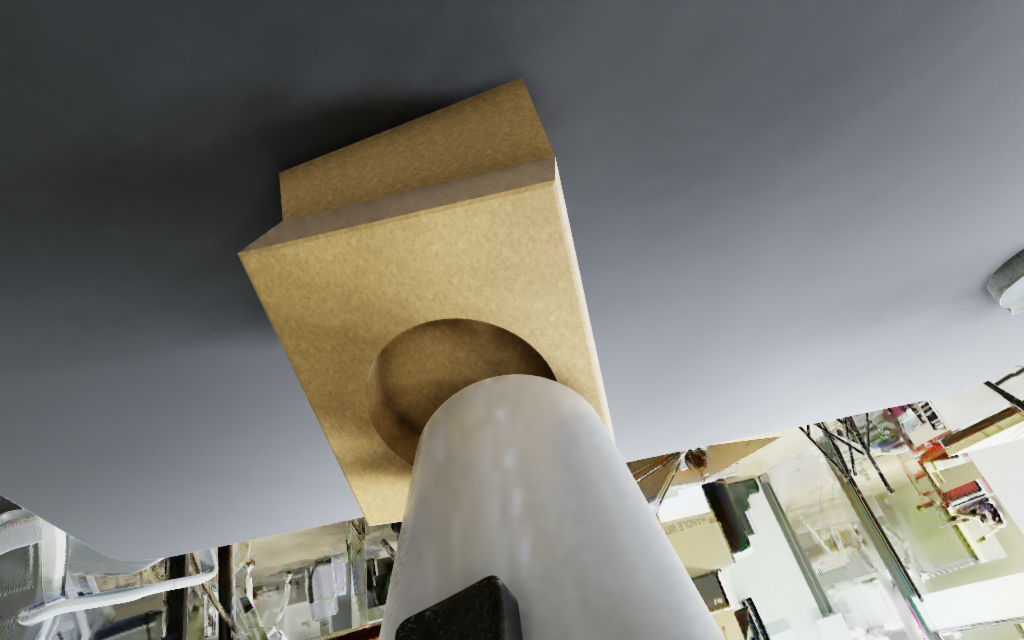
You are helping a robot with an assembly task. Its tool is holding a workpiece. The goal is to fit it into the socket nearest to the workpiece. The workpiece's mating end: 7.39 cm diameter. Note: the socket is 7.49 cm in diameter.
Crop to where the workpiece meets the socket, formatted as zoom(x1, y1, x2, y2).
zoom(320, 160, 800, 640)
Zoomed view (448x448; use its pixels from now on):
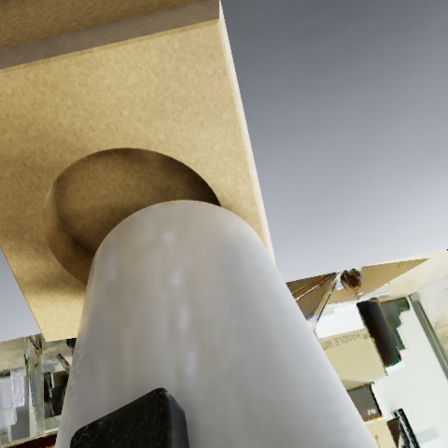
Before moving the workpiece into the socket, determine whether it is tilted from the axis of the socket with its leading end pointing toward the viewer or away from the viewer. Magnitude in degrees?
7 deg away
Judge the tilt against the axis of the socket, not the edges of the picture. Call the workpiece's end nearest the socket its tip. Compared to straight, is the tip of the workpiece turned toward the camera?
No
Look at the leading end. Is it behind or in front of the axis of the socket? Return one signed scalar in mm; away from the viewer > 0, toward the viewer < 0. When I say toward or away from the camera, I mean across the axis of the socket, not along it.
13.0
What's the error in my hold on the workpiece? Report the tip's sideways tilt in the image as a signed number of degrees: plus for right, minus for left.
-8°
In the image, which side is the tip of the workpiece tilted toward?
Left
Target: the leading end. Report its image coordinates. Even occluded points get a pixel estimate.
[180, 277]
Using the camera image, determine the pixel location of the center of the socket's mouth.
[133, 229]
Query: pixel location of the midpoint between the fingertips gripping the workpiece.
[142, 436]
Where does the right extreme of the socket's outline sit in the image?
[224, 244]
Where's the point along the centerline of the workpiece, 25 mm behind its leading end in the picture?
[186, 318]
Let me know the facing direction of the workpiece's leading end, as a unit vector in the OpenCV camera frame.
[-0.09, -0.36, 0.93]
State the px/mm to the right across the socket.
2.5
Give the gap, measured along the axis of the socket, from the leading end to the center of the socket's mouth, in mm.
9.1
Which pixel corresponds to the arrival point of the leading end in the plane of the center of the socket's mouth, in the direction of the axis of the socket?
[181, 263]
